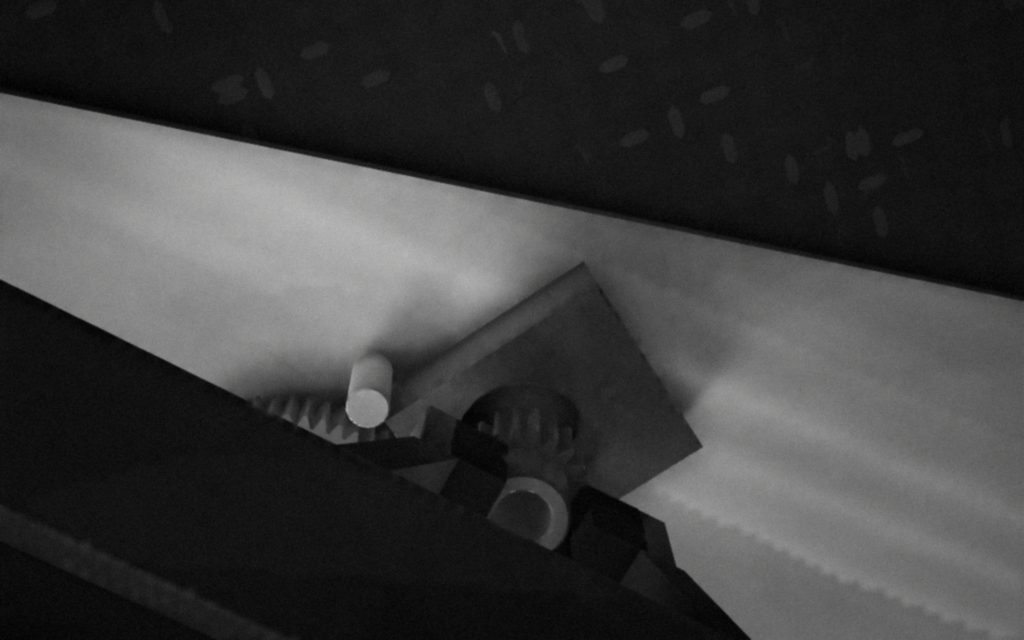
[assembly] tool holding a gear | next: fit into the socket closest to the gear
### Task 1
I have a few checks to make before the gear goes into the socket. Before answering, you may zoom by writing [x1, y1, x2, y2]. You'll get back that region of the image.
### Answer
[370, 340, 660, 630]
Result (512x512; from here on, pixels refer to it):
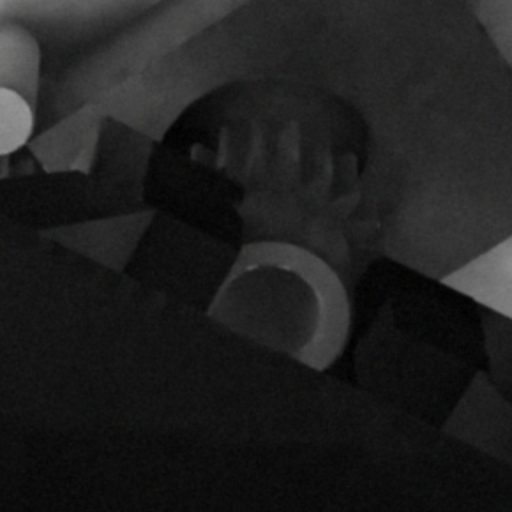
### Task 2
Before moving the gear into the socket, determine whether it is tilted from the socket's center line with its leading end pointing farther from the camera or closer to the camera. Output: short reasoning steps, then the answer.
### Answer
If it were straight, the gear would be seen about 25° from end-on
It's seen about 24° from end-on
Its rear end leans 25 - 24 = 1° closer to the camera, so its leading end points farther from the camera
=> Farther
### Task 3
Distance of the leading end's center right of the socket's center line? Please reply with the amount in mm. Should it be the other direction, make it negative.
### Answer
-0.7
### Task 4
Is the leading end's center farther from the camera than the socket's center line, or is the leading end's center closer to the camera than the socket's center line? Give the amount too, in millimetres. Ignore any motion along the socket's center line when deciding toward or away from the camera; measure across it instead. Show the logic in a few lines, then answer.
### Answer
Leading end at (269, 222), socket at (267, 185)
Gap along the axis ≈ 2.8 mm
Pushed straight in, it lands at (266, 211)
Its miss has a component of 25.0 px farther from the camera
Scale that way ≈ 8.89 px/mm
Offset = 25.0 / 8.89 = 2.8 mm
=> Farther, 2.8 mm
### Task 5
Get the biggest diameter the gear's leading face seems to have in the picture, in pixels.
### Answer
221 px
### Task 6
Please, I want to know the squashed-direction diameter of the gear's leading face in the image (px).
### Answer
203 px
